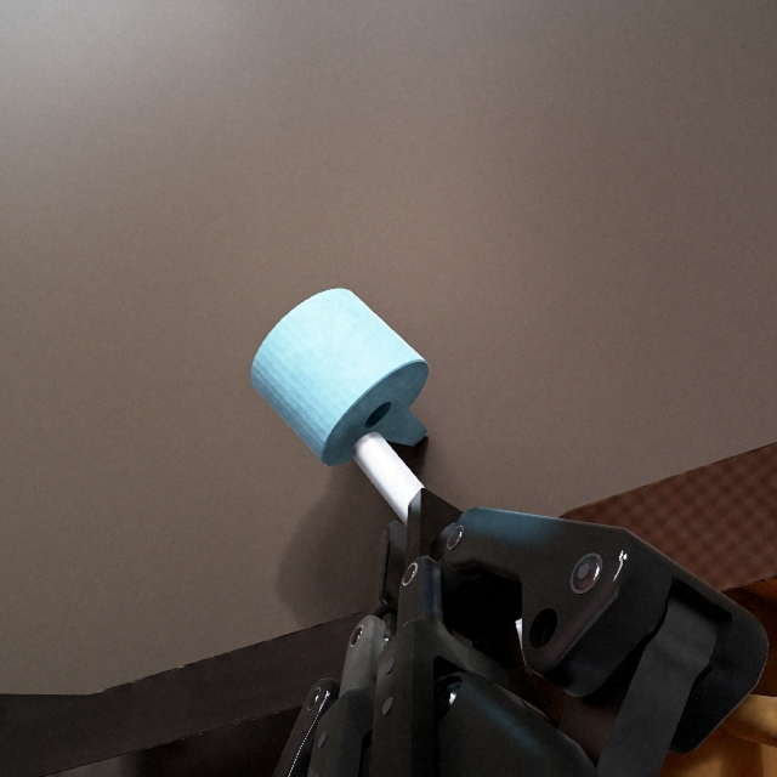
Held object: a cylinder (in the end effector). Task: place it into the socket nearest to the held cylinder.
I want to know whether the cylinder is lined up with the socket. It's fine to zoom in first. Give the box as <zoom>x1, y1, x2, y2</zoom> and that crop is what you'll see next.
<zoom>270, 380, 450, 560</zoom>
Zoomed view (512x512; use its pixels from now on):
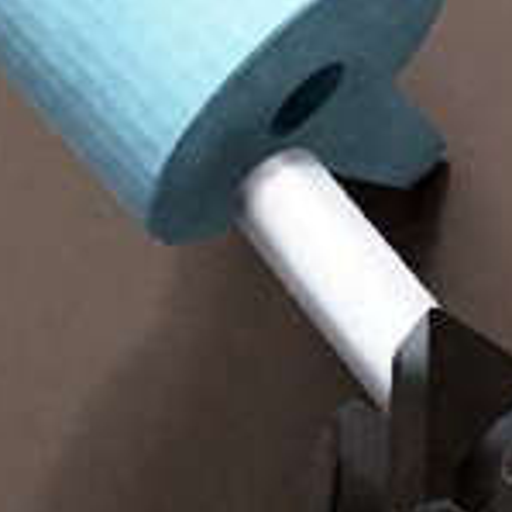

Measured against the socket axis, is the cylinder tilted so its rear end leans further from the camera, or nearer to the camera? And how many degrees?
nearer, 11°

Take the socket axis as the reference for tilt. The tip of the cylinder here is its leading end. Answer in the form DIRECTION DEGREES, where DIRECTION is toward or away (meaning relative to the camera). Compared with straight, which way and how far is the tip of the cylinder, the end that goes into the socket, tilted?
away 11

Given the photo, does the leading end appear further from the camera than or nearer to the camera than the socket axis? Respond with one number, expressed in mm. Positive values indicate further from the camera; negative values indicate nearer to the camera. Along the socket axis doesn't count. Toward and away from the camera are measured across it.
-6.8

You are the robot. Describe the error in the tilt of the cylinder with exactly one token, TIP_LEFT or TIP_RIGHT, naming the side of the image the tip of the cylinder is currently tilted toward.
TIP_RIGHT

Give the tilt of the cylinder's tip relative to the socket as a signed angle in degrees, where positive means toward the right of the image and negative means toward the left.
+4°

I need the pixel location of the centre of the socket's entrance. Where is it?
(306, 100)

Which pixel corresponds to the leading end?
(270, 183)

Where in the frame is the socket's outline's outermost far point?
(316, 111)

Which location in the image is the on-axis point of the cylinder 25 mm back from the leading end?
(394, 336)

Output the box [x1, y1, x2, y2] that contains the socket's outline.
[268, 61, 344, 138]

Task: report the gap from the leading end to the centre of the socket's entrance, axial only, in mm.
6.4 mm

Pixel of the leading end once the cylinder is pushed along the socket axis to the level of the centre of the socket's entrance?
(235, 146)
